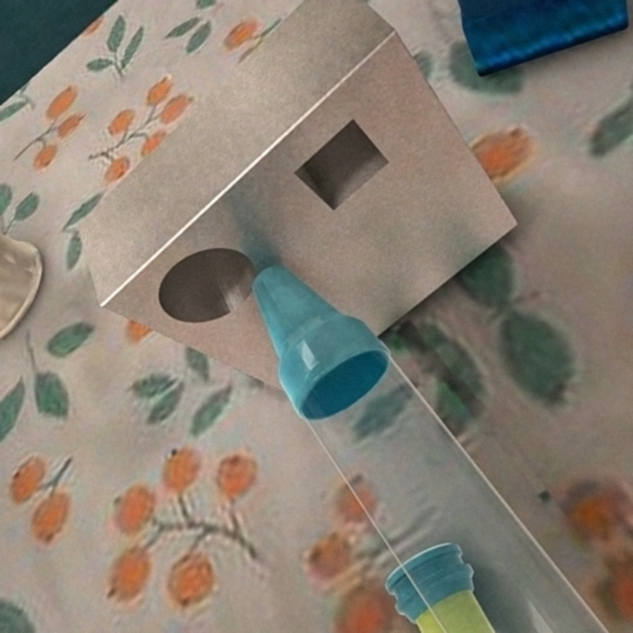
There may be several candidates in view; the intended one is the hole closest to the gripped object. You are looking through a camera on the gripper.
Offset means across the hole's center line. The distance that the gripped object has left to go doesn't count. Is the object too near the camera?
No
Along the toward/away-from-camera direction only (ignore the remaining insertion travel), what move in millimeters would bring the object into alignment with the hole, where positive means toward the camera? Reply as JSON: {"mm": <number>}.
{"mm": 4.1}
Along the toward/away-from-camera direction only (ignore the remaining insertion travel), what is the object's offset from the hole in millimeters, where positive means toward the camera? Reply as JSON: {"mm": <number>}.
{"mm": -4.1}
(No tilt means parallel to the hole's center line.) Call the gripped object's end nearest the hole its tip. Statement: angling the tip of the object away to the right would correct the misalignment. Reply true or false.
true
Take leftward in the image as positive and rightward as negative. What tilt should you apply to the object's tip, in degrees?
-7°
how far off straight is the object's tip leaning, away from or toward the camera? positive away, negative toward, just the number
-6°
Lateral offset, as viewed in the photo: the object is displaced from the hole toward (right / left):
Right
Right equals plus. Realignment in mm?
-18.3 mm
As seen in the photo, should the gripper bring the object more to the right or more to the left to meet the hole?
It should bring it more to the left.
